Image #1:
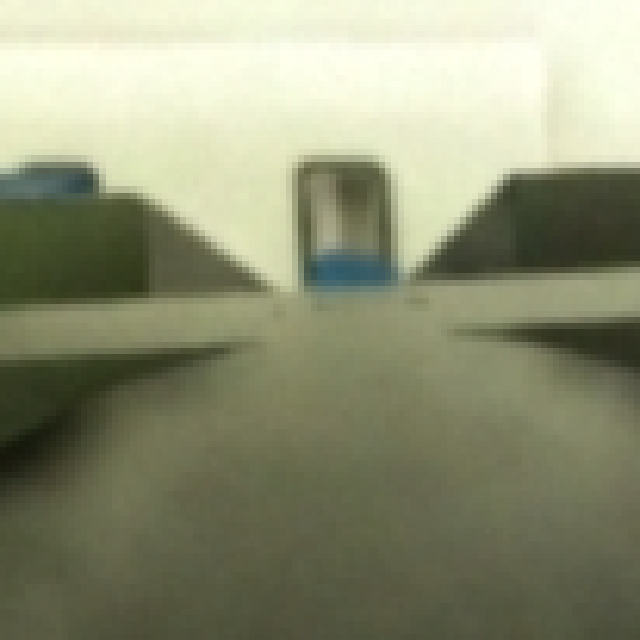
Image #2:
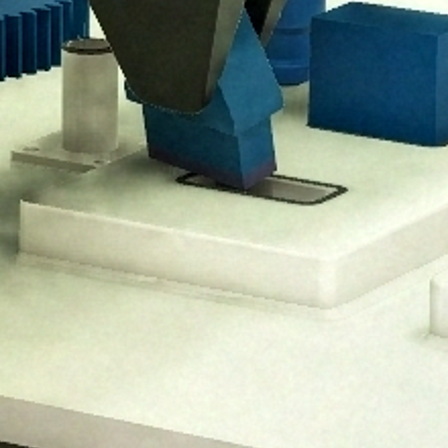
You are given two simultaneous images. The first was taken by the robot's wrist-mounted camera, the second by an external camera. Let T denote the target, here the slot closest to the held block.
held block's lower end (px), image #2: [212, 164]
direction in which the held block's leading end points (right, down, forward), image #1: [-0.14, -0.26, 0.95]
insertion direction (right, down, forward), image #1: [0.11, -0.28, 0.95]
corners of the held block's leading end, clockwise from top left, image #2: [148, 157], [181, 137], [277, 170], [244, 190]
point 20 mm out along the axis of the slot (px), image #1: [301, 305]

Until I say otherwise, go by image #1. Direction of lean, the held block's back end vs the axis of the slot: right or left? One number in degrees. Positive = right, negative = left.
+14

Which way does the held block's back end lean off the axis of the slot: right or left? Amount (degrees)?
right, 14°
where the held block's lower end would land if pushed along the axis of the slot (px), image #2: [212, 175]
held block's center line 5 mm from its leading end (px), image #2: [208, 132]
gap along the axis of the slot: 1.6 mm

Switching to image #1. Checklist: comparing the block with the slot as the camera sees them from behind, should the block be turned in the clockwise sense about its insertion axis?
No

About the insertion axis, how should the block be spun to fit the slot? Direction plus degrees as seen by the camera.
CCW 12°
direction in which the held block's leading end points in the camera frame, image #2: [0.11, 0.89, 0.44]
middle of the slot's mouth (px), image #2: [261, 184]
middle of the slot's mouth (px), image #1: [346, 255]
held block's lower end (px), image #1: [343, 324]
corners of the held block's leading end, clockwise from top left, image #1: [326, 247], [383, 255], [359, 398], [304, 391]
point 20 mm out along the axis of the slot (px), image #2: [263, 44]

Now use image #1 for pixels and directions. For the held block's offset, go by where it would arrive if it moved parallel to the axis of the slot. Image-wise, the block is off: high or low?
Low

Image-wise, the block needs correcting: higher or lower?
Higher
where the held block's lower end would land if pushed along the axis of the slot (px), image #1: [346, 320]

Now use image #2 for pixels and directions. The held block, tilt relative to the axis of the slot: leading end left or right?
right

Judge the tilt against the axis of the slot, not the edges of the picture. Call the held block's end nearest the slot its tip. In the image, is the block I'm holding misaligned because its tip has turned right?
Yes
